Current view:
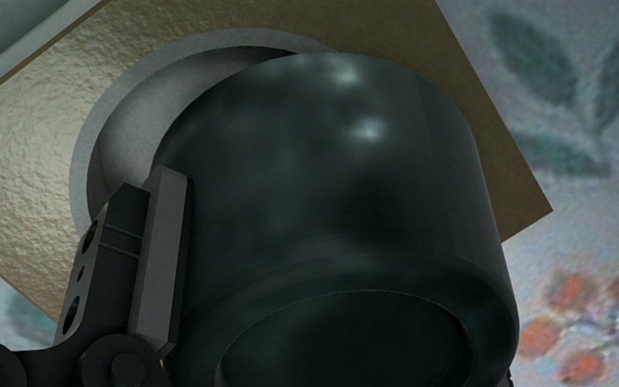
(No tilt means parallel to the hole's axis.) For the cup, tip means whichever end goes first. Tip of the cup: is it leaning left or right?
Right.
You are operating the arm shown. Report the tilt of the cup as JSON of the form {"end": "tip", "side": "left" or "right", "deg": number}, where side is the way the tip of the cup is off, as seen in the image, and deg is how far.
{"end": "tip", "side": "right", "deg": 4.8}
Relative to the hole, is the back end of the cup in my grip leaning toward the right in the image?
No
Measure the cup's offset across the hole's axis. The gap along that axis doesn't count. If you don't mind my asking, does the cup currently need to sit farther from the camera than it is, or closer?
farther
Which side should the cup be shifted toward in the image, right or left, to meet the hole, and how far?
Left, 16.2 mm
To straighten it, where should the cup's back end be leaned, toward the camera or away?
It should be leaned toward the camera.
